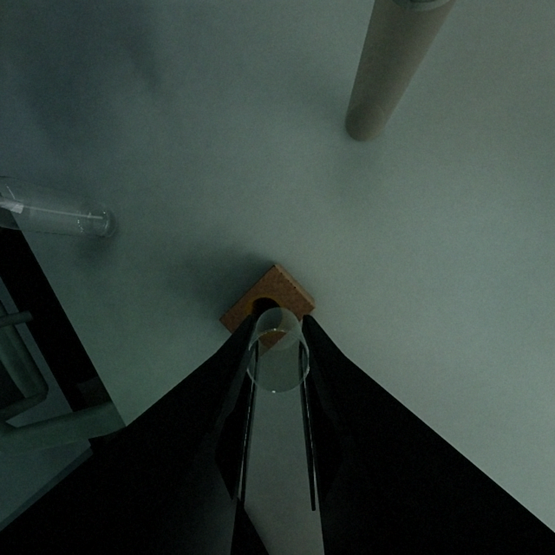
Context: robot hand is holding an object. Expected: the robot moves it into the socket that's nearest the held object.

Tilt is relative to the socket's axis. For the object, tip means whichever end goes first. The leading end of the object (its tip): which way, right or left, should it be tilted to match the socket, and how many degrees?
Right, 9°
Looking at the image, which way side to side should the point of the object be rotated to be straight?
Right
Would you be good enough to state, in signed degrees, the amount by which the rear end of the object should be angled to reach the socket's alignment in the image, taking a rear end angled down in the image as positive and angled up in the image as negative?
+3°
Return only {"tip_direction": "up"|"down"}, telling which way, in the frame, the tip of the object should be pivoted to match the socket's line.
{"tip_direction": "up"}
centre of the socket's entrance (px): (264, 315)
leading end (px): (277, 328)
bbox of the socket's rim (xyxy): [247, 297, 282, 332]
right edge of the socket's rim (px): (282, 316)
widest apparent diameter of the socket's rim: 36 px
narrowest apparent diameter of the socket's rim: 34 px
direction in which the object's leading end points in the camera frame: [0.00, -0.03, 1.00]
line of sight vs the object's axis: 16°
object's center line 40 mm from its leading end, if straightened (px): (260, 365)
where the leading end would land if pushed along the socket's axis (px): (283, 315)
